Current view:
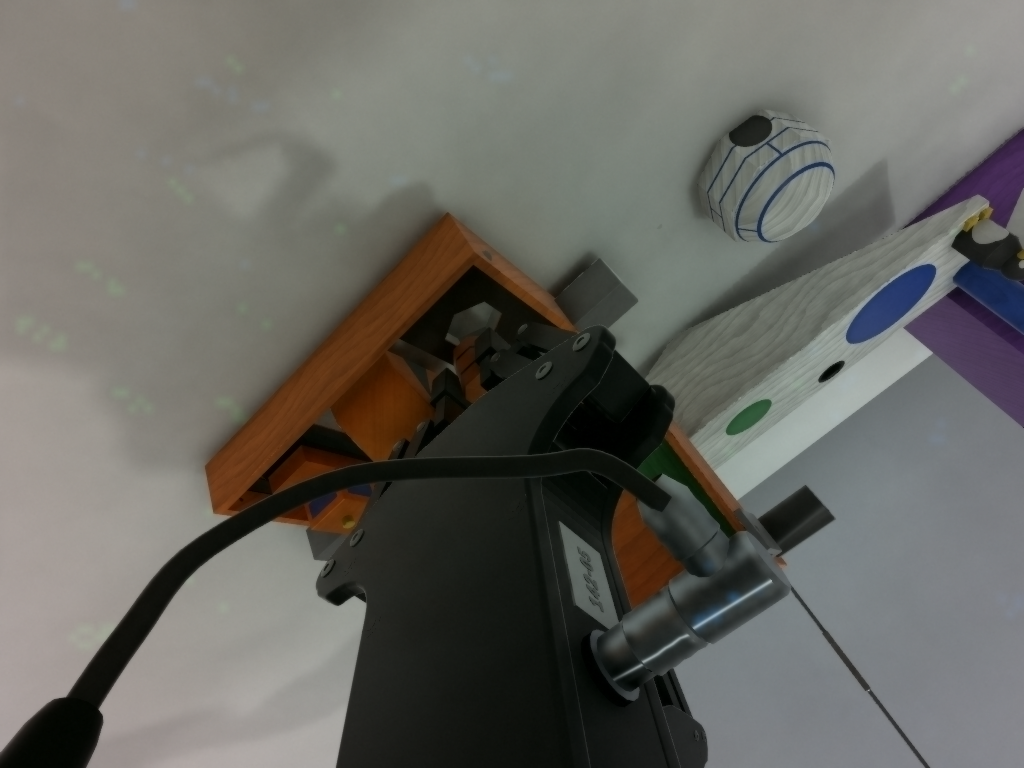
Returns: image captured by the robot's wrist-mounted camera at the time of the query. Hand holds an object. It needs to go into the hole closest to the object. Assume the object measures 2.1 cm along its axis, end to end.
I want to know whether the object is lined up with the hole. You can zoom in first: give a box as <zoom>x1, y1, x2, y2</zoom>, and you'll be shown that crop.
<zoom>380, 260, 550, 430</zoom>
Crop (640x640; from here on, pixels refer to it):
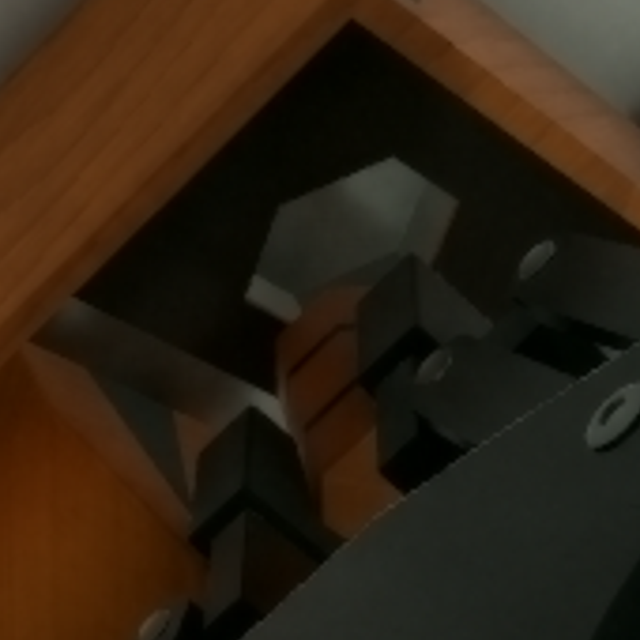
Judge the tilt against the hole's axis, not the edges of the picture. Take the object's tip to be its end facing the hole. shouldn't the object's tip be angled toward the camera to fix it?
yes
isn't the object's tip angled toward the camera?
no
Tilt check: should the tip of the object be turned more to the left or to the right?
left
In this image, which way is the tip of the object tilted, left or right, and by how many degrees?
Right, 6 degrees
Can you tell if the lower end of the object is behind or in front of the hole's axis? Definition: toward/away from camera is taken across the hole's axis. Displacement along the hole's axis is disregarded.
Behind
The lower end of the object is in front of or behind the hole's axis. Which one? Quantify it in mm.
Behind, 9 mm
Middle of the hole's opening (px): (354, 252)
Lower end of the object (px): (359, 354)
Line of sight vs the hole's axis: 49°
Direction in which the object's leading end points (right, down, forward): [-0.24, -0.59, 0.77]
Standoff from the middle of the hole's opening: 2 mm
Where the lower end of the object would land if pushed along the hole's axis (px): (348, 335)
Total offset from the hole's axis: 10 mm
